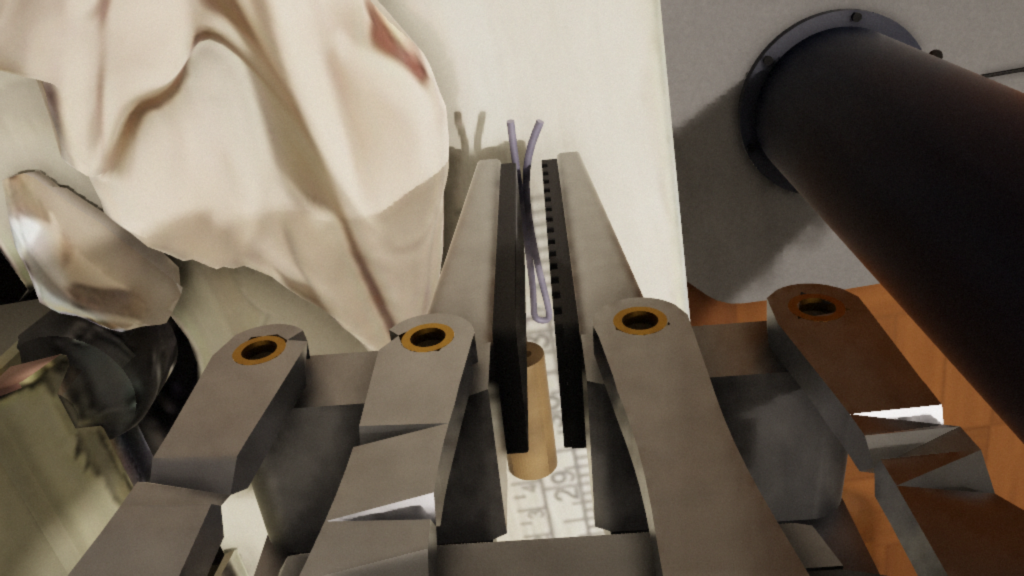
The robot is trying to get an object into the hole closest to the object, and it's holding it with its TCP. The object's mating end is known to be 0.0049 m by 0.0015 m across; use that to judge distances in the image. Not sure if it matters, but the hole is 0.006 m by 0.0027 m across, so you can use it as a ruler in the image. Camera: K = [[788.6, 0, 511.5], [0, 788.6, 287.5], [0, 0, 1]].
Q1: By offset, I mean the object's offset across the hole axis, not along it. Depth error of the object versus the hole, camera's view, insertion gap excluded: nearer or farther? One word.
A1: farther
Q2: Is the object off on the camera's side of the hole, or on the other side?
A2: the other side
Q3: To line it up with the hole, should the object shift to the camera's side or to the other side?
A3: the camera's side
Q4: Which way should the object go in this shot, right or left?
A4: It should go left.
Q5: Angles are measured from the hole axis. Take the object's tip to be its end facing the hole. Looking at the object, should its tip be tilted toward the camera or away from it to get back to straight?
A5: toward
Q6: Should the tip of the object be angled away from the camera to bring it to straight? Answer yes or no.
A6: no
